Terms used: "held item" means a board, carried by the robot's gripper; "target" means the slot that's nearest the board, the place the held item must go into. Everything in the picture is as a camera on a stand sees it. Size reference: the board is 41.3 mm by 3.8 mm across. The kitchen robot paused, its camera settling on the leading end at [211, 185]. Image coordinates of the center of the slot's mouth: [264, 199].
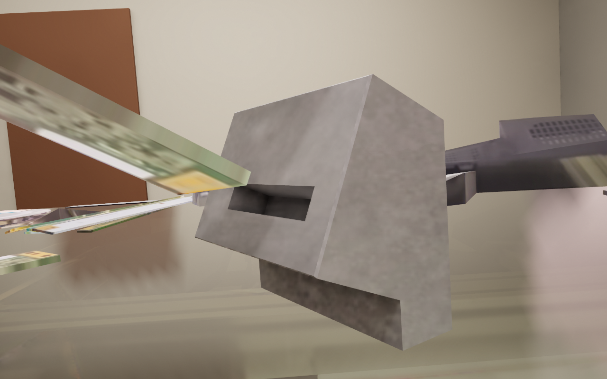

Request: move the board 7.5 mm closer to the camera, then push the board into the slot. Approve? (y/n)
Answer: No. Tilt the board's tail end 5.2 degrees down in the image, pivoting on its leading end. Twist it 7.4 degrees clockwise, as seen from its tail end. Then make that move, and guide it straight in.
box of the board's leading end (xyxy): [180, 171, 251, 196]
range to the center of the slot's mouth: 13.0 cm
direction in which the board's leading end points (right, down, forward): [0.73, 0.39, 0.55]
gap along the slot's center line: 14.1 mm
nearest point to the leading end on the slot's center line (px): [222, 184]
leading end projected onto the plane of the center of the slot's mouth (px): [252, 199]
